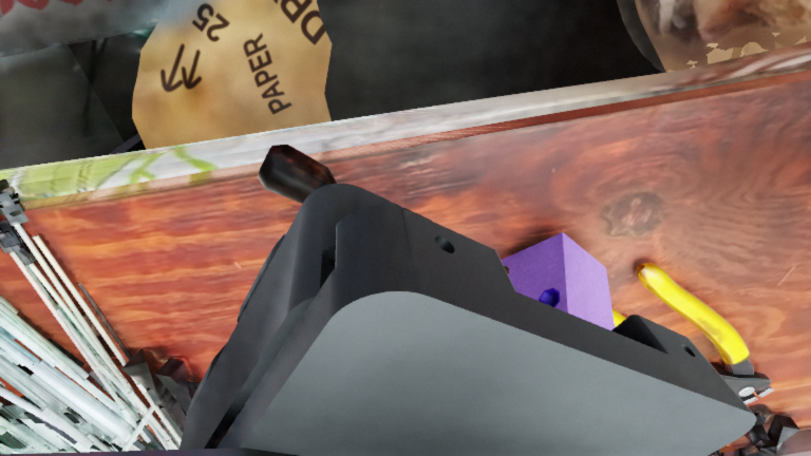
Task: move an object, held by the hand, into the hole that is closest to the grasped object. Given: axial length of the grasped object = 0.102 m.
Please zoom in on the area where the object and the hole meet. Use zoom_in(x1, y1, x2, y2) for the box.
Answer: zoom_in(480, 250, 590, 360)
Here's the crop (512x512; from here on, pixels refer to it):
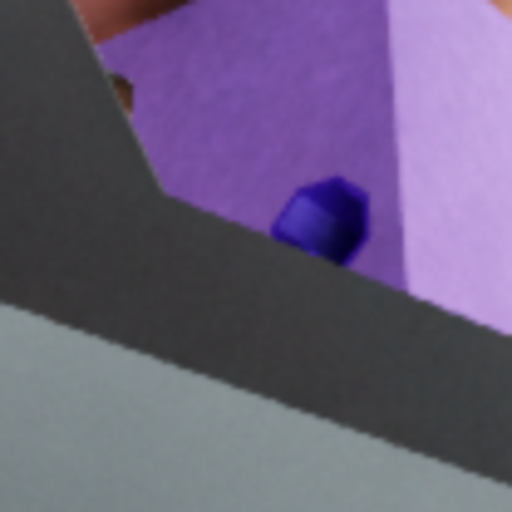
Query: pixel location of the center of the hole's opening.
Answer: (319, 231)
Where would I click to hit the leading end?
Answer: (106, 113)
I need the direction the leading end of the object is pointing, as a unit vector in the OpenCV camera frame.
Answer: [0.86, 0.41, 0.30]
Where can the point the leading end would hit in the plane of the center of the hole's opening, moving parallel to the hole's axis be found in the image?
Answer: (306, 251)
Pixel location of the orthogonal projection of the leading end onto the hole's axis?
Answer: (120, 91)
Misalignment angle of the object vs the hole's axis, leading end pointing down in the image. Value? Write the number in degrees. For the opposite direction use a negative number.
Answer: -8
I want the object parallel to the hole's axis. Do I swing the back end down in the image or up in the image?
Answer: Up
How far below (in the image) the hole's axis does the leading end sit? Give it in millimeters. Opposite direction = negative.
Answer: 2.3
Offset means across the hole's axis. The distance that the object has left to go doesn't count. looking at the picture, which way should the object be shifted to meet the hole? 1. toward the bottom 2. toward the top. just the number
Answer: 2
